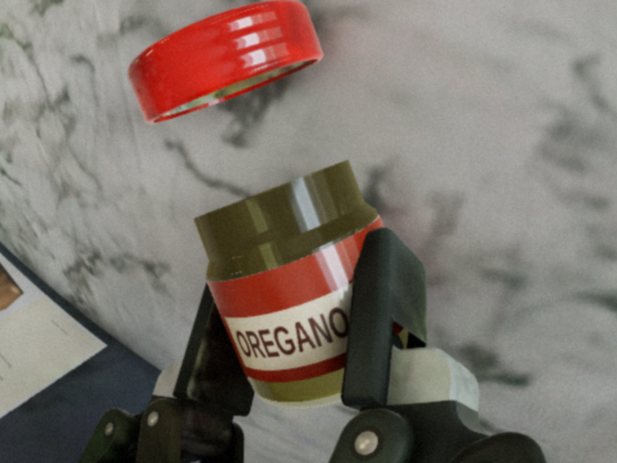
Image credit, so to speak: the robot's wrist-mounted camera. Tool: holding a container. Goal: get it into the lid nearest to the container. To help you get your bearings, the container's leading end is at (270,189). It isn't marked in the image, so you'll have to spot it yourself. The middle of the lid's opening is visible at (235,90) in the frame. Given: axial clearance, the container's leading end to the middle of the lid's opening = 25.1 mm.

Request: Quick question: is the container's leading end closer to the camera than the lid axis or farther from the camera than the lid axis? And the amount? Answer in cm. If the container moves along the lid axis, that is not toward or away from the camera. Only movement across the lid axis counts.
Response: Can't tell exactly from this view: probably between 0.30 cm closer and 1.20 cm farther. A closer look or another angle would help.
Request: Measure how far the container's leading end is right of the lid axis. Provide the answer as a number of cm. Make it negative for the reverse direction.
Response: -0.05
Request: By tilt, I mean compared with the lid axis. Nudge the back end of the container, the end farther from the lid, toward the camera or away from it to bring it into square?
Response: Away from it
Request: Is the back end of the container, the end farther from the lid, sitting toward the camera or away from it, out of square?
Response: Toward the camera
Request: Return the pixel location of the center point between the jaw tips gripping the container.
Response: (312,263)
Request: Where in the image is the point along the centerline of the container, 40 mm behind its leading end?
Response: (326,336)
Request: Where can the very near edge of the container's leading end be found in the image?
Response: (270,187)
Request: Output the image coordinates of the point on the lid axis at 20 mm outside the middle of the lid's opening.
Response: (266,171)
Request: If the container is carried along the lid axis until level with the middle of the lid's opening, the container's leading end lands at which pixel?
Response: (234,92)
